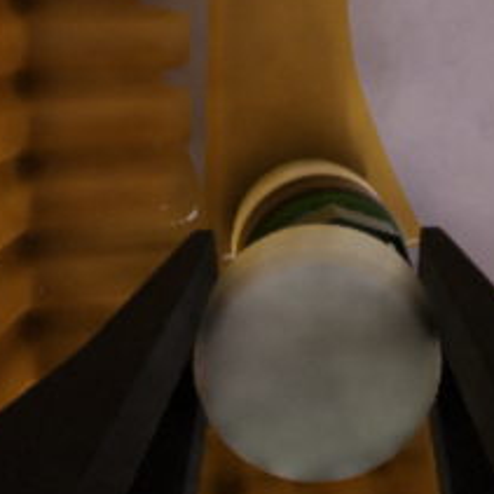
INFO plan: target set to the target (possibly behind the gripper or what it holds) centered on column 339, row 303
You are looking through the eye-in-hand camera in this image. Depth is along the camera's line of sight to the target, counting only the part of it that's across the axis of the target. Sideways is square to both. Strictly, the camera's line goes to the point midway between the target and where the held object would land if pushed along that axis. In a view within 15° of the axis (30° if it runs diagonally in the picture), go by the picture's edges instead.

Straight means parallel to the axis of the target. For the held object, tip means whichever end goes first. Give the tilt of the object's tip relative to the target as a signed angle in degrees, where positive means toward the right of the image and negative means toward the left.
+11°
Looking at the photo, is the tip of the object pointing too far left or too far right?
It's pointing too far right.
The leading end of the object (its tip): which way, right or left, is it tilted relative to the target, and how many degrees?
Right, 11°
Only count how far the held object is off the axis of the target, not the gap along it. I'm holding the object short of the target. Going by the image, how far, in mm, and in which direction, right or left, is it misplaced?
4.4 mm, left
